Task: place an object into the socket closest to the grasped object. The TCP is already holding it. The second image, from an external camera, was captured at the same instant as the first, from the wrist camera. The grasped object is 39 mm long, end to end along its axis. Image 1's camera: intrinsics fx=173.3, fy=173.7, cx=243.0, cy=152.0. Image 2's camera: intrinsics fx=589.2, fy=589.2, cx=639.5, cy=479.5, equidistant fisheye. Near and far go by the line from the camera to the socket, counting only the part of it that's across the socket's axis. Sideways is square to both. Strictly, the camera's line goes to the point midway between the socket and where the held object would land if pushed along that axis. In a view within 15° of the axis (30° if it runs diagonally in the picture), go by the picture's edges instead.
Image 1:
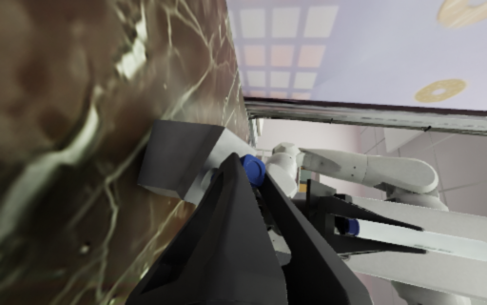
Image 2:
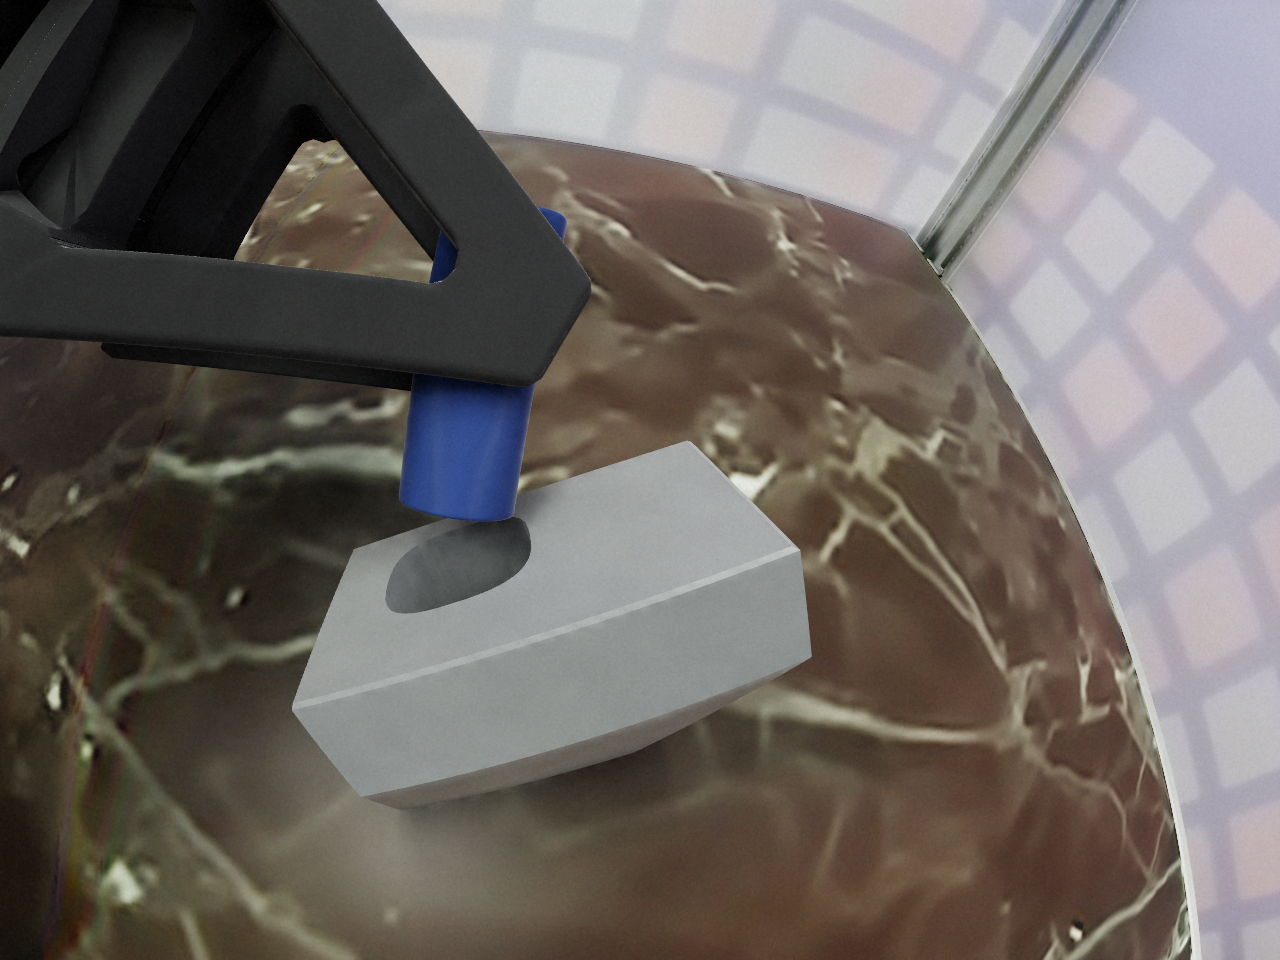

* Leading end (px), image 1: [220, 182]
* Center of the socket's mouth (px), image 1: [215, 182]
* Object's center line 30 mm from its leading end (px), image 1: [244, 173]
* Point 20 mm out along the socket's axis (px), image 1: [228, 192]
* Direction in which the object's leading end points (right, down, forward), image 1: [-0.58, 0.30, 0.75]
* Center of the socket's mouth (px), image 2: [457, 560]
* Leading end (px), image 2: [456, 506]
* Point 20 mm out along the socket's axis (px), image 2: [402, 427]
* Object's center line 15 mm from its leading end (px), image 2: [472, 395]
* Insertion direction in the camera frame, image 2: [0.24, 0.88, 0.40]
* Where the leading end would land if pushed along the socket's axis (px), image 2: [474, 551]
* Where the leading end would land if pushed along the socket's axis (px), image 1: [215, 178]

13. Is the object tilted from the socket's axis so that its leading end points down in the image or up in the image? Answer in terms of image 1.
Down
